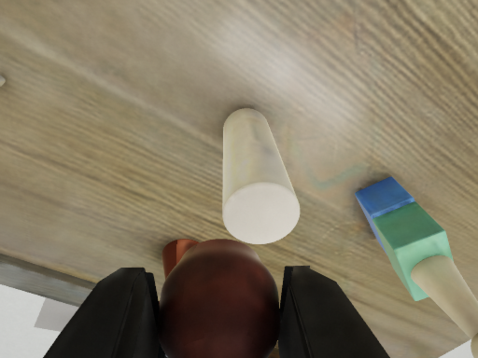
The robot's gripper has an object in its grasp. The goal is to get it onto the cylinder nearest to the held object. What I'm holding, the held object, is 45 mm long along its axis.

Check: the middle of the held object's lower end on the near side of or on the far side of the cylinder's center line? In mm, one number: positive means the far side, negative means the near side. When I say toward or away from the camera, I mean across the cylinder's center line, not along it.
1.1

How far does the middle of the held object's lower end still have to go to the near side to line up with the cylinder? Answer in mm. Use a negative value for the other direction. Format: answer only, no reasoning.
1.1

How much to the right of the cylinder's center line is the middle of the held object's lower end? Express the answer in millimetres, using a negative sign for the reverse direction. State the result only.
-15.4

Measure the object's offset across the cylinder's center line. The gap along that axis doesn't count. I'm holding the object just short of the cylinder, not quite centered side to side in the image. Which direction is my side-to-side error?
Leftward.

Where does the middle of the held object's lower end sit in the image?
[220, 268]

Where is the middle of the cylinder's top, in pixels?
[261, 216]

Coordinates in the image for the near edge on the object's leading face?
[215, 237]

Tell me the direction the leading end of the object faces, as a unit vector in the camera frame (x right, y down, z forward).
[-0.04, -0.52, 0.85]

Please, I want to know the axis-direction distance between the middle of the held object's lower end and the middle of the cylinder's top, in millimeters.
22.3

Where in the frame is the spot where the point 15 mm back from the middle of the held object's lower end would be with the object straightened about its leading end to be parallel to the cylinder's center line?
[219, 313]

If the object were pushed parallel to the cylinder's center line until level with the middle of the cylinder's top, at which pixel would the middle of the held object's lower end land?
[221, 222]
